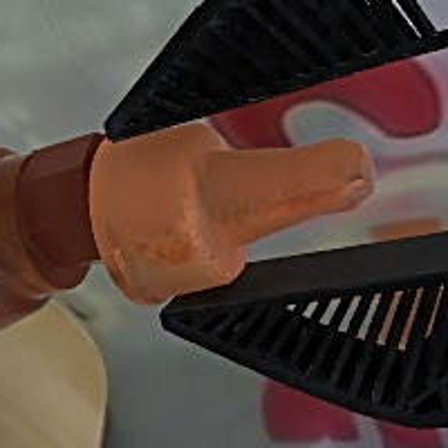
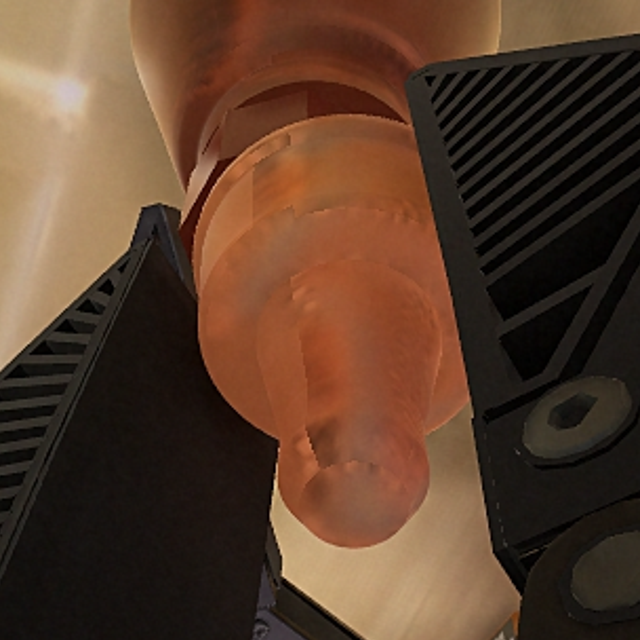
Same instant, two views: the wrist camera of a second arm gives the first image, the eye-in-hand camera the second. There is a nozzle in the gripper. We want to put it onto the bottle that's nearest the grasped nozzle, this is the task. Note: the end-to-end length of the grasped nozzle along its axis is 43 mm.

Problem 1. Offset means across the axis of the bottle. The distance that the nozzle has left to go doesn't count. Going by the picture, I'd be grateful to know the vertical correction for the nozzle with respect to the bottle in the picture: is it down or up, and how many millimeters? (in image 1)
Up, 5 mm
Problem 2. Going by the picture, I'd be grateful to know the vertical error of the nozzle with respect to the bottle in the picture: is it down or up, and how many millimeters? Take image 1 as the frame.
Down, 5 mm
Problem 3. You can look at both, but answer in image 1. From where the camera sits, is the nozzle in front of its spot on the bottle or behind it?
in front
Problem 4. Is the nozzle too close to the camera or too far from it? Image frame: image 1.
Too close
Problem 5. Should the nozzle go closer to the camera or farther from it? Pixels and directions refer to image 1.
Farther
